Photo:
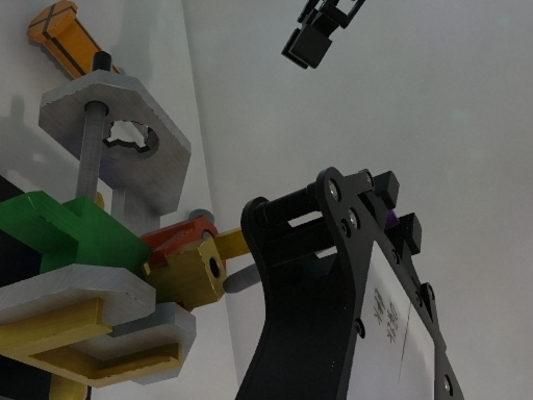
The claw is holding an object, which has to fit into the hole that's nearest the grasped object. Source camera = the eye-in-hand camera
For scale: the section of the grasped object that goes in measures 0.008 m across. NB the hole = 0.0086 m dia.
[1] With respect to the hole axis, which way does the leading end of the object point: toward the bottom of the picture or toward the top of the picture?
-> Down

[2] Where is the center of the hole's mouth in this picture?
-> (214, 267)

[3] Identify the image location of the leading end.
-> (225, 288)

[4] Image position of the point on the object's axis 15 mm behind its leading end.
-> (255, 273)

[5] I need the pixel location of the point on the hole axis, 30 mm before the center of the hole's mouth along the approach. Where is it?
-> (280, 247)

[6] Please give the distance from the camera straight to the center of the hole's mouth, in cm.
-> 21.7 cm

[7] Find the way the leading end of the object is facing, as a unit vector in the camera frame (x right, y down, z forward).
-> [-0.86, 0.45, 0.23]

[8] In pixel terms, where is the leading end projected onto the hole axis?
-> (219, 266)

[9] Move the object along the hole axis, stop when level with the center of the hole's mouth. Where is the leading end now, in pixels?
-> (221, 289)
